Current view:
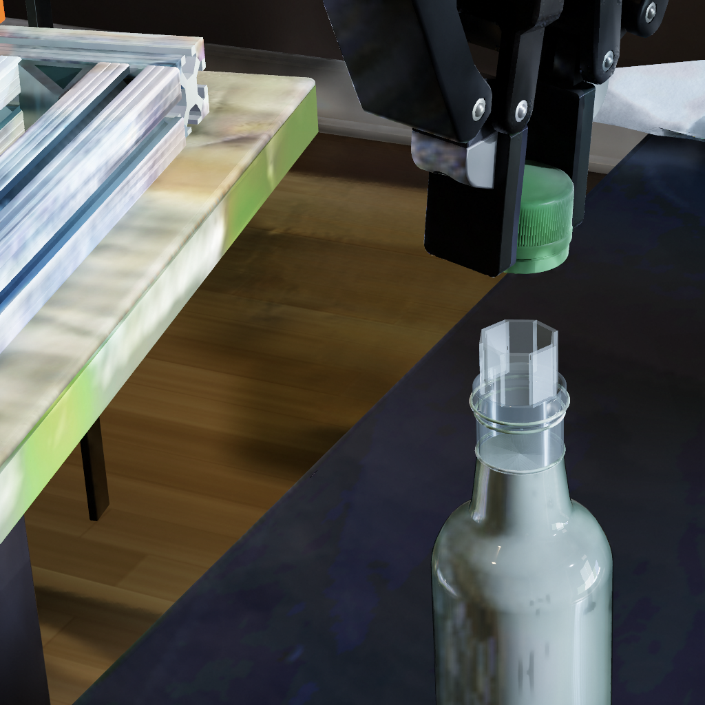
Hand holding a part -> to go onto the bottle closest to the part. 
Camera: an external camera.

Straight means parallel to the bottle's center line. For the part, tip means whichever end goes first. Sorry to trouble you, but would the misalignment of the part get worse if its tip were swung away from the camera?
Yes

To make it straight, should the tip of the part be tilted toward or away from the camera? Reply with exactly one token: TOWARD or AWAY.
TOWARD

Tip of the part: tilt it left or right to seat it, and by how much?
Right by 4°

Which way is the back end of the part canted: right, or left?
It's canted right.

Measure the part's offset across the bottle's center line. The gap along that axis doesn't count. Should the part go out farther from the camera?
Yes
